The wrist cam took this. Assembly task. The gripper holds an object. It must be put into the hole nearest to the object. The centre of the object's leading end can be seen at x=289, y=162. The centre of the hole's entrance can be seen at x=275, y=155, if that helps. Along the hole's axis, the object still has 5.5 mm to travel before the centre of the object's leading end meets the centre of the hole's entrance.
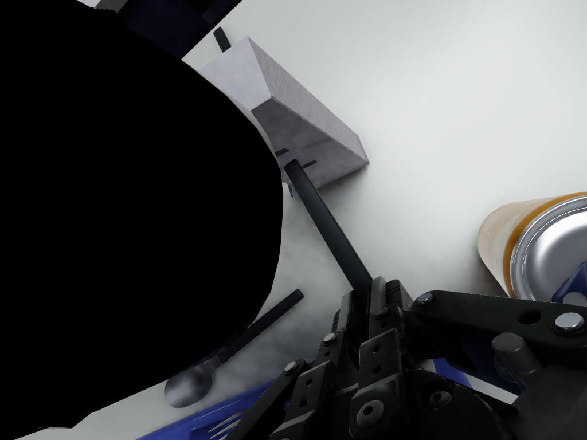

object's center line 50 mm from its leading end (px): x=336, y=241
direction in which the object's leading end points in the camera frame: [-0.49, -0.85, 0.17]
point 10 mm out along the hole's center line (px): x=282, y=171
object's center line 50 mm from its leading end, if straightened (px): x=324, y=248
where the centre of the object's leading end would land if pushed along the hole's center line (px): x=286, y=153
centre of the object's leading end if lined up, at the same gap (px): x=279, y=164
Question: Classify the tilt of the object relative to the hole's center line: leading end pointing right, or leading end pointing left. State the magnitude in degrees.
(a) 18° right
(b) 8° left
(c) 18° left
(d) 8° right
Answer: b
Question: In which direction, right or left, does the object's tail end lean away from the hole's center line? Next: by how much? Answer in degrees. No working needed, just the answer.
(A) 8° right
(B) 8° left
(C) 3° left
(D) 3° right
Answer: A
